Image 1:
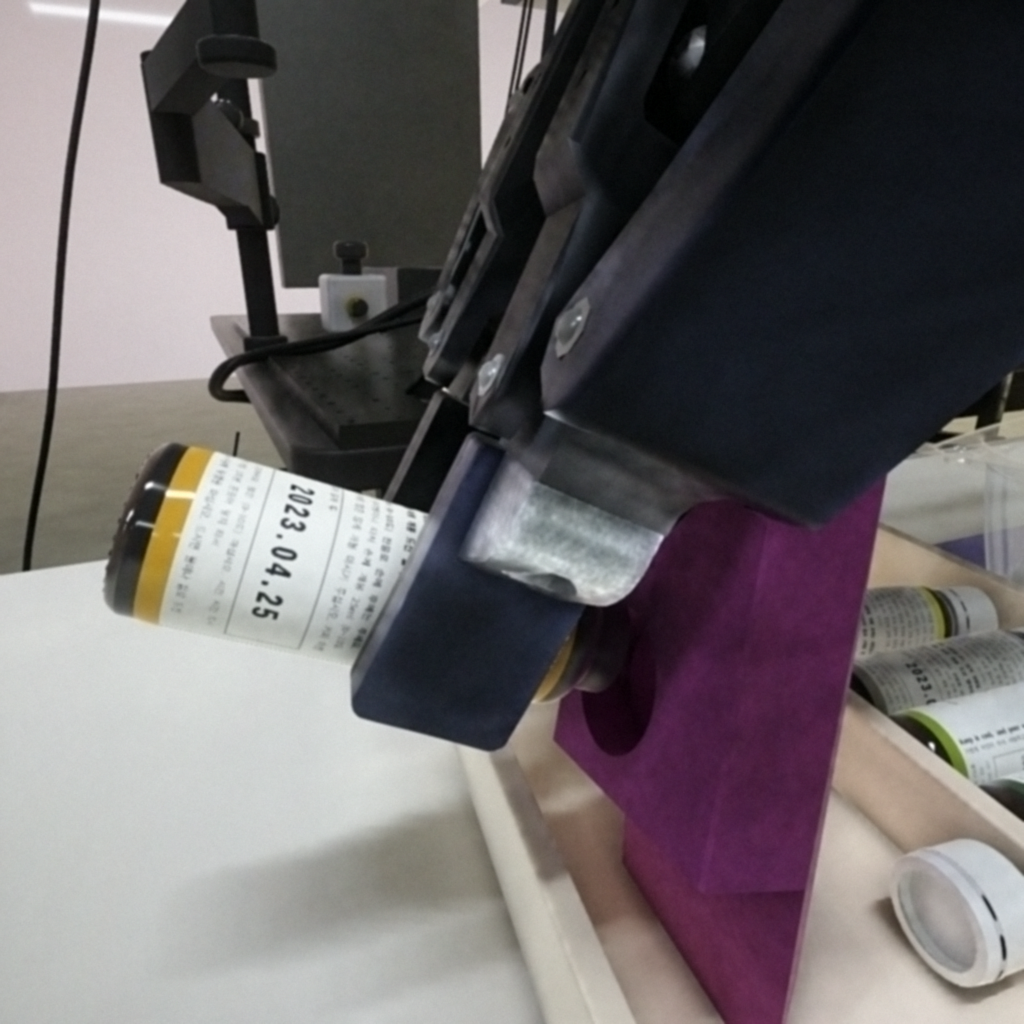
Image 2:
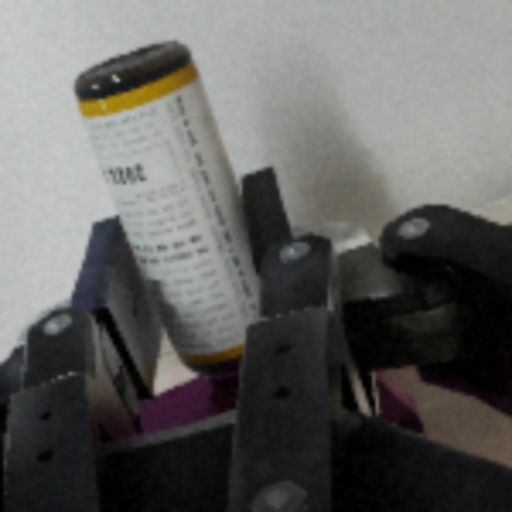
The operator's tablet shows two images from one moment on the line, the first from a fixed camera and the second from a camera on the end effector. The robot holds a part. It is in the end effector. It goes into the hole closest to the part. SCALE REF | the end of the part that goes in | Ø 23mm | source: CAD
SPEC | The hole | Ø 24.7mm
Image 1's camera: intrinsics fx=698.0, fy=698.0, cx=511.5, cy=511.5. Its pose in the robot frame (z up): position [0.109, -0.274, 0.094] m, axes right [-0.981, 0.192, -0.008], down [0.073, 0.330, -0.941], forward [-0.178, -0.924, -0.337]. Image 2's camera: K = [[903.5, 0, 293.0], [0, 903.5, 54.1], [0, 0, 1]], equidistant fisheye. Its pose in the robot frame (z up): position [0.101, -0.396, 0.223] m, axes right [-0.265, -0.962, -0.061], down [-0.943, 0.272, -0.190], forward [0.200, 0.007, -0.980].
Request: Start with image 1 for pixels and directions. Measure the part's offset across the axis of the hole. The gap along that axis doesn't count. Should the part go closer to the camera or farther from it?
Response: Farther
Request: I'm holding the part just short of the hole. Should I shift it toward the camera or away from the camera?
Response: I should shift it away from the camera.
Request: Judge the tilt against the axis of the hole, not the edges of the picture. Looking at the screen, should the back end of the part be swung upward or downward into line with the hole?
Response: downward
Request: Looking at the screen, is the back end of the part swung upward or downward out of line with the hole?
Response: upward
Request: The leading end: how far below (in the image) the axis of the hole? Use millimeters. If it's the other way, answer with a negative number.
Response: -6
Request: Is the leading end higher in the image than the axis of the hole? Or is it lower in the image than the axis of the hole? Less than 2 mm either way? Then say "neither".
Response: Higher
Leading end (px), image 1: (603, 642)
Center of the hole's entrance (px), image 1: (615, 678)
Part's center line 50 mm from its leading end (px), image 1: (288, 562)
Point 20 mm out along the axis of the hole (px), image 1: (504, 670)
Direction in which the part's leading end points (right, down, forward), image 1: [0.90, 0.28, 0.32]
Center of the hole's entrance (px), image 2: (261, 380)
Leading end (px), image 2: (245, 375)
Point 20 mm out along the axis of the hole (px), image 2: (226, 299)
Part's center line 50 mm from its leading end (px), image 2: (162, 157)
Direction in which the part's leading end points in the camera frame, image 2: [0.30, 0.94, 0.19]
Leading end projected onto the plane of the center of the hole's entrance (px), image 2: (255, 396)
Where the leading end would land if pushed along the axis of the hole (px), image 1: (631, 644)
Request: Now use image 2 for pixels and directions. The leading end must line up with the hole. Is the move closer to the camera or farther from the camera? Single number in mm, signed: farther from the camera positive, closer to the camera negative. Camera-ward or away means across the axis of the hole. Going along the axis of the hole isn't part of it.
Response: 7
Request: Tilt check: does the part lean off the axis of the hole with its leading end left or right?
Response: Left
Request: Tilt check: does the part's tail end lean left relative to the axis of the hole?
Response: No
